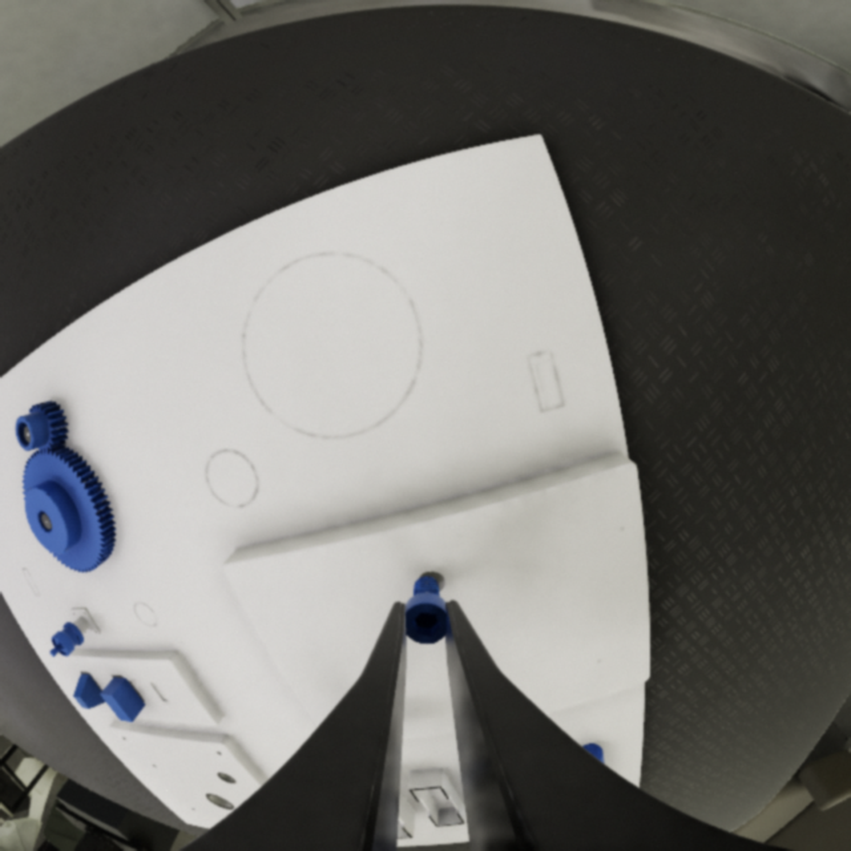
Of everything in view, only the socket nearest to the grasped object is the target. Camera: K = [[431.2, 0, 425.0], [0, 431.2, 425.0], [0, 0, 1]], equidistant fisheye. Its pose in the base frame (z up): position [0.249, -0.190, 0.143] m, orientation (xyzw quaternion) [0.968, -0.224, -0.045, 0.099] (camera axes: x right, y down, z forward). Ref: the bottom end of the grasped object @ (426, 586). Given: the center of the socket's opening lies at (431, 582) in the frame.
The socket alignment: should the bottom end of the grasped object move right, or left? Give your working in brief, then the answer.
Leading end at (426, 586), socket at (431, 582)
Gap along the axis ≈ 3.9 mm
Pushed straight in, it lands at (426, 580)
Its miss has a component of 4.9 px left
Scale that way ≈ 2.99 px/mm
Offset = 4.9 / 2.99 = 1.6 mm
Final answer: right
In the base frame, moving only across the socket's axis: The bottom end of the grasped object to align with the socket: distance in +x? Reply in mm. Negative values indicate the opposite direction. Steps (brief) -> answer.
Move right ≈ 1.6 mm, along [0.87, -0.49, 0.00]
Move away from the camera ≈ 0.7 mm, along [-0.49, -0.87, 0.00]
x: 1.6 × 0.87 + 0.7 × -0.49 = 1.0 mm
Final answer: 1.0
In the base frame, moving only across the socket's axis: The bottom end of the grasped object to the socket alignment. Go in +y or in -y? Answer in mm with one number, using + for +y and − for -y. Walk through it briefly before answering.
Move right ≈ 1.6 mm, along [0.87, -0.49, 0.00]
Move away from the camera ≈ 0.7 mm, along [-0.49, -0.87, 0.00]
y: 1.6 × -0.49 + 0.7 × -0.87 = -1.4 mm
Final answer: -1.4
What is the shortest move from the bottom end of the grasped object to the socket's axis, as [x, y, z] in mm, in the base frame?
[1.1, -1.4, 0.0]
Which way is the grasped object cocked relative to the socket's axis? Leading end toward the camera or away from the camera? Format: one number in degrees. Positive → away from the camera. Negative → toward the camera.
12
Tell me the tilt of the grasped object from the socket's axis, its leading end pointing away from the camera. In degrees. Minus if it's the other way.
12
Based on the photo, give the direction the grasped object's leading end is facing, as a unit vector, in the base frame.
[-0.12, -0.17, -0.98]
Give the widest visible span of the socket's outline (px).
27 px
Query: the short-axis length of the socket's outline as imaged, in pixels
22 px
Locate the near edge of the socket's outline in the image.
(432, 571)
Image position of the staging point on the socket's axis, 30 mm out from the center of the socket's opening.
(428, 640)
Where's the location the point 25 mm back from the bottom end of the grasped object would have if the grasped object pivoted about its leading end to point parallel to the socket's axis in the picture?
(422, 635)
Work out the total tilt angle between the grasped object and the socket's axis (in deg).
12°
